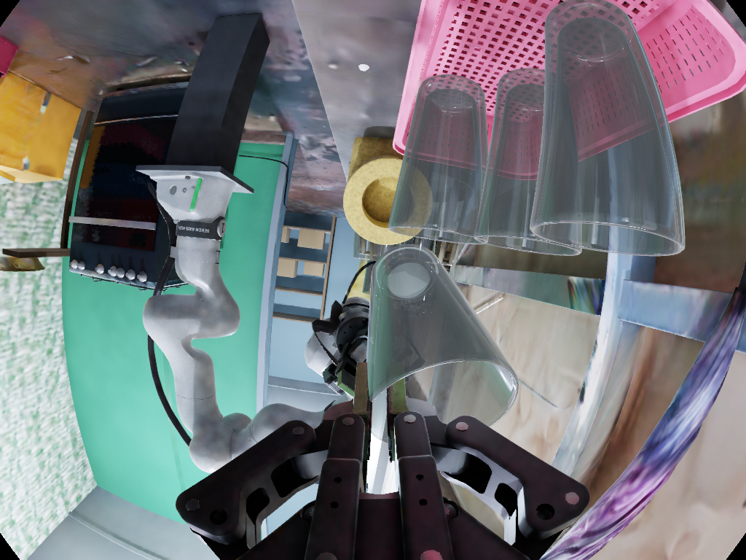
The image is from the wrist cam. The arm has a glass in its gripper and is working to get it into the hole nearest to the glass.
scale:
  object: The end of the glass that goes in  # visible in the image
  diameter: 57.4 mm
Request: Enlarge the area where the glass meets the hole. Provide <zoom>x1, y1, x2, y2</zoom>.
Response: <zoom>200, 130, 540, 470</zoom>
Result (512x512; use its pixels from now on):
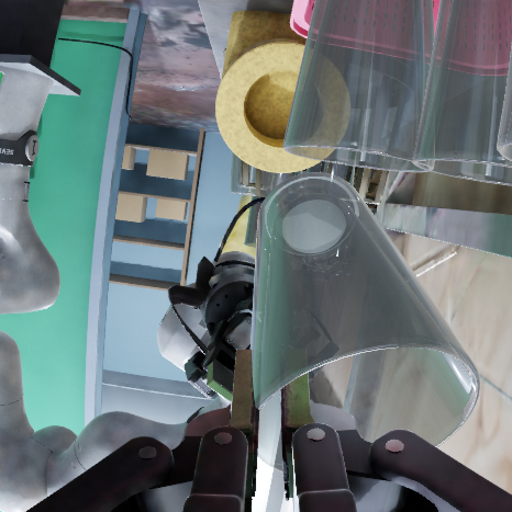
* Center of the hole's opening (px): x=283, y=109
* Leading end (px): x=311, y=218
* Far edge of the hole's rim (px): x=295, y=146
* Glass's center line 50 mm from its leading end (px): x=329, y=282
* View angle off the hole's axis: 13 degrees
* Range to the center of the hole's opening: 34.0 cm
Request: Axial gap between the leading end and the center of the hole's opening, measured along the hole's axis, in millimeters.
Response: Can't tell exactly from nearly end-on: about 105 to 140 mm. A side view would settle it.
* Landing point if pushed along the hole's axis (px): x=291, y=148
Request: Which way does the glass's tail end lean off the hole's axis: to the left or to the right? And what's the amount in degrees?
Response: 0 degrees
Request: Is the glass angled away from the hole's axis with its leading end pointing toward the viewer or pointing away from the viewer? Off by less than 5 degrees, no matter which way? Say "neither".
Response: Toward
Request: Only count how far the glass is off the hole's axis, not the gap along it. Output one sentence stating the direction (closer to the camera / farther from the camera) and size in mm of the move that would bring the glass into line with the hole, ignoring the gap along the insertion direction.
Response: Move it 29.8 mm closer to the camera.
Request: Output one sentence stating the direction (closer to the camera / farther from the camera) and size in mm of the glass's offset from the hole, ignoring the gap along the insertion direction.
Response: The glass is 29.8 mm farther from the camera.
